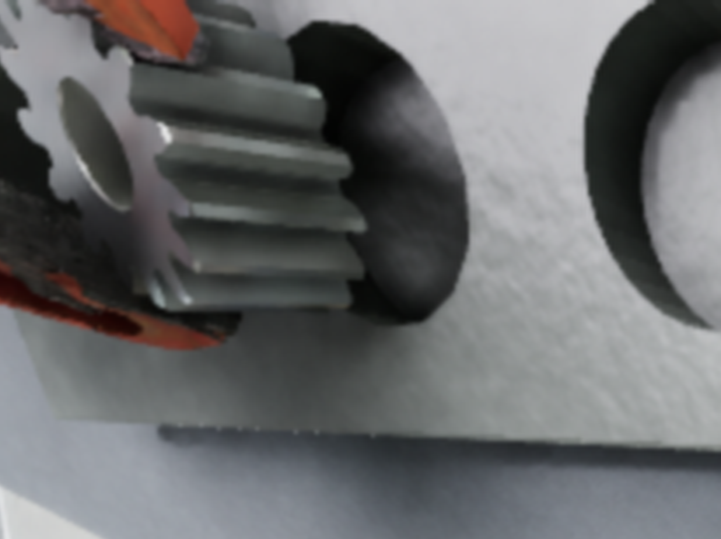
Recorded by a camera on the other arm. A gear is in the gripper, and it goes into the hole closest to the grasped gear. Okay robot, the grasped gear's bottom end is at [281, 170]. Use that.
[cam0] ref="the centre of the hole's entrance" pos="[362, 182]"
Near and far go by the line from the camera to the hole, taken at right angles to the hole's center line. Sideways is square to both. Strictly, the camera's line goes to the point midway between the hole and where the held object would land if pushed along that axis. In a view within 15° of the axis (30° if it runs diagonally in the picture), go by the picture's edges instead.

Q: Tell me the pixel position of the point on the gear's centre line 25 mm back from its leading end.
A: [96, 146]
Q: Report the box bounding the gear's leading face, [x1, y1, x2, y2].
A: [195, 6, 367, 312]
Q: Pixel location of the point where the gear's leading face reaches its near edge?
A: [363, 201]
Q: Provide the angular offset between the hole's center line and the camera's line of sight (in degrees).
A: 48°
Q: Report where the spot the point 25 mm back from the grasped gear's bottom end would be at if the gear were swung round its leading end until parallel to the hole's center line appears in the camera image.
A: [108, 116]
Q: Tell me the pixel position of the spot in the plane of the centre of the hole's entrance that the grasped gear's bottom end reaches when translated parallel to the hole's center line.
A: [322, 183]
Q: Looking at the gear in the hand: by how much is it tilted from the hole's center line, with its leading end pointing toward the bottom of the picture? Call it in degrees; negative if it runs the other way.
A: -10
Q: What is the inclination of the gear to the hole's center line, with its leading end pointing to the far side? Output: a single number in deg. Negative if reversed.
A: -10
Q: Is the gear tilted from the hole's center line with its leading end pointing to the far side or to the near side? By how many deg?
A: near side, 10°
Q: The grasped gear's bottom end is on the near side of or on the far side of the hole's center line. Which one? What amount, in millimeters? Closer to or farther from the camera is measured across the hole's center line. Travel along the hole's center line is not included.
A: far side, 8.8 mm
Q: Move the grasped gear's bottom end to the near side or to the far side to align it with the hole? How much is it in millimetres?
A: near side, 8.8 mm
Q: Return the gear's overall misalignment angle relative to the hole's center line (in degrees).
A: 15°
